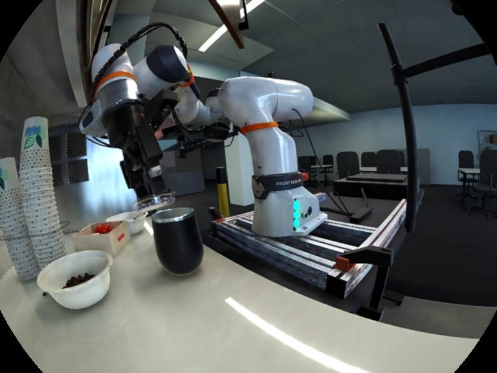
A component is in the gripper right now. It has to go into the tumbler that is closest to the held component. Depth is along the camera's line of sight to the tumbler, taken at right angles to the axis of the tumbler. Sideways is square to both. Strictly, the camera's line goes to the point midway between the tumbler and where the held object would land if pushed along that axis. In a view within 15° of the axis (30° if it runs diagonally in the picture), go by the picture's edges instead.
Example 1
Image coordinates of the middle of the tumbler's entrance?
(172, 212)
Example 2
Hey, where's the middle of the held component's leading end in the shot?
(156, 207)
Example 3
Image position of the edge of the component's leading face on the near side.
(154, 206)
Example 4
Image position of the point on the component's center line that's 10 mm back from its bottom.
(154, 202)
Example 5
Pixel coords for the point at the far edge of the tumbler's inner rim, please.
(171, 208)
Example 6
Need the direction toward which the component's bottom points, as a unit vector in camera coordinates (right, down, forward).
[0.32, 0.95, -0.04]
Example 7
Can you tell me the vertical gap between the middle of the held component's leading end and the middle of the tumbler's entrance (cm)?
1.49
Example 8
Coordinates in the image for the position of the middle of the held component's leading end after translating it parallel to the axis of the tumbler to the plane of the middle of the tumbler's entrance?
(157, 216)
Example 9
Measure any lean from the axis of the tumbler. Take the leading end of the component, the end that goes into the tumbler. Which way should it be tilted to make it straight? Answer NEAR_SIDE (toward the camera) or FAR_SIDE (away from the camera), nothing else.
FAR_SIDE
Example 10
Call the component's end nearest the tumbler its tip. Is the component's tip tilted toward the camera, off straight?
Yes.
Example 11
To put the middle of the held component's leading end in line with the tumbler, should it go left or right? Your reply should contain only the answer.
Right
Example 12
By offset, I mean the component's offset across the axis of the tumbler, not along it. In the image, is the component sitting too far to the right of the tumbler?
No
